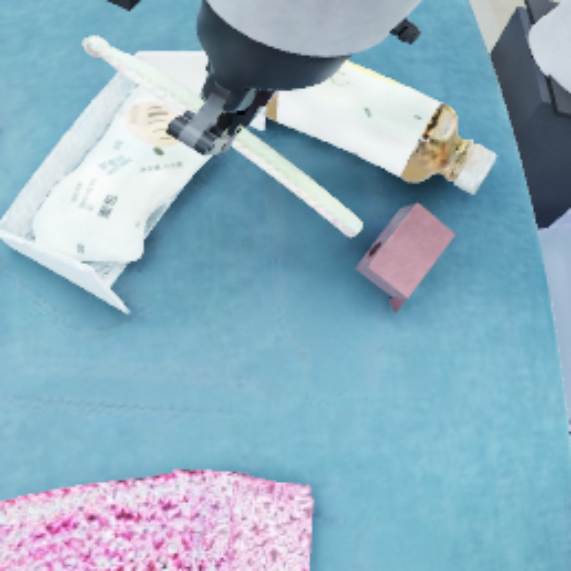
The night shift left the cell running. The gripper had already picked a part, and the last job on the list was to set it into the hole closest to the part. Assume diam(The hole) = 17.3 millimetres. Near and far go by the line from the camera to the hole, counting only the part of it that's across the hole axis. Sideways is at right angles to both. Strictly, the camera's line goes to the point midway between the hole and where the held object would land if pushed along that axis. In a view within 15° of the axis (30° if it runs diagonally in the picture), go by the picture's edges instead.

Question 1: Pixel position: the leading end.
(357, 231)

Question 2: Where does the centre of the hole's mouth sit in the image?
(373, 250)

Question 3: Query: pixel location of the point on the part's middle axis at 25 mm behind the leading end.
(331, 209)

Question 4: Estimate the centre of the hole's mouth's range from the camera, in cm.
44.5 cm

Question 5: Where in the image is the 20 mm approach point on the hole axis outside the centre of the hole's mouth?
(351, 233)

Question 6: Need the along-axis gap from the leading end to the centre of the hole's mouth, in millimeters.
17.4

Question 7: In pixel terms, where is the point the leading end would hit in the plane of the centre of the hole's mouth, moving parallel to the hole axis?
(376, 245)

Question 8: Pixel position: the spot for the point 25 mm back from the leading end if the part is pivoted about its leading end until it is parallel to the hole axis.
(329, 210)

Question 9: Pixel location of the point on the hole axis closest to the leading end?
(354, 235)

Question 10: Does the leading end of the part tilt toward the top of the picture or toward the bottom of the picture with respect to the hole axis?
Down

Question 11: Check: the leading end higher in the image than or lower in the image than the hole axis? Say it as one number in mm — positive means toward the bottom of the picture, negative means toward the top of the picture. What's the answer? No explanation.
-3.9

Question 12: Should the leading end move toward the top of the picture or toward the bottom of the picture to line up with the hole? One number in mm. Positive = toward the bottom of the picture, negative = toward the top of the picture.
3.9

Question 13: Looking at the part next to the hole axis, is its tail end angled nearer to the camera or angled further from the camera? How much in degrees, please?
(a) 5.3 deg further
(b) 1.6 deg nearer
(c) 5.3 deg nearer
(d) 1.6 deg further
c
